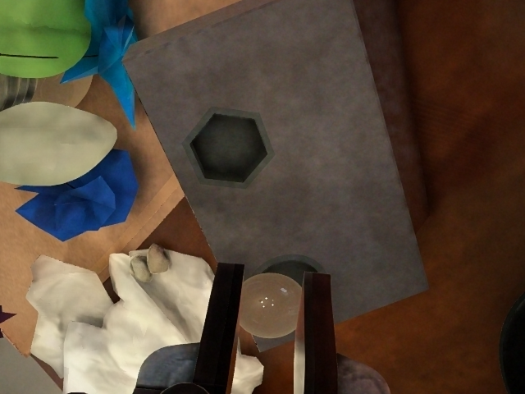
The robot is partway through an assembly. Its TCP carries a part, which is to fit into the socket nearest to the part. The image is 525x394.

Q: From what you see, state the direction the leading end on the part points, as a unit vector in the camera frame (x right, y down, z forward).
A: [0.05, -0.51, 0.86]
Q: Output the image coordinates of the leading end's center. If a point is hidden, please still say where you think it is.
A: [270, 295]
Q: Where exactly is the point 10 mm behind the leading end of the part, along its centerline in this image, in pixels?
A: [269, 321]
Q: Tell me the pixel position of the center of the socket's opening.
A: [287, 290]
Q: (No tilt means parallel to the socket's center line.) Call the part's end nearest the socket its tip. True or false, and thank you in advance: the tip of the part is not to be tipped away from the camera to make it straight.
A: False
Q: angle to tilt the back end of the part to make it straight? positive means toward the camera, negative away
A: +3°
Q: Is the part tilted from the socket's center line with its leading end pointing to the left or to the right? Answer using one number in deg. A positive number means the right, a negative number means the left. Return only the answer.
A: +11
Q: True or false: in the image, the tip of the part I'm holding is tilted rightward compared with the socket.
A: True
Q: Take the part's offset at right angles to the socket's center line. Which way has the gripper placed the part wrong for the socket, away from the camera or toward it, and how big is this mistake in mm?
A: Toward the camera, 12 mm.
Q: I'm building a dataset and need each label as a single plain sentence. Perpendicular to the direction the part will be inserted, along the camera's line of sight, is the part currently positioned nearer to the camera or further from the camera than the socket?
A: It is positioned nearer to the camera.
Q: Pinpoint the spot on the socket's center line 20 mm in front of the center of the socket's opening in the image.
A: [300, 332]
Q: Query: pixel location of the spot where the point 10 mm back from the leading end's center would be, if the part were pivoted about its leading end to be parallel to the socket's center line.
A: [276, 318]
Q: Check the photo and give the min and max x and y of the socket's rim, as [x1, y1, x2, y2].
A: [252, 260, 322, 318]
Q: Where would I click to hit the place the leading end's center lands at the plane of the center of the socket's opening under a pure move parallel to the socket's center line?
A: [262, 263]
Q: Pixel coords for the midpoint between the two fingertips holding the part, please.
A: [270, 295]
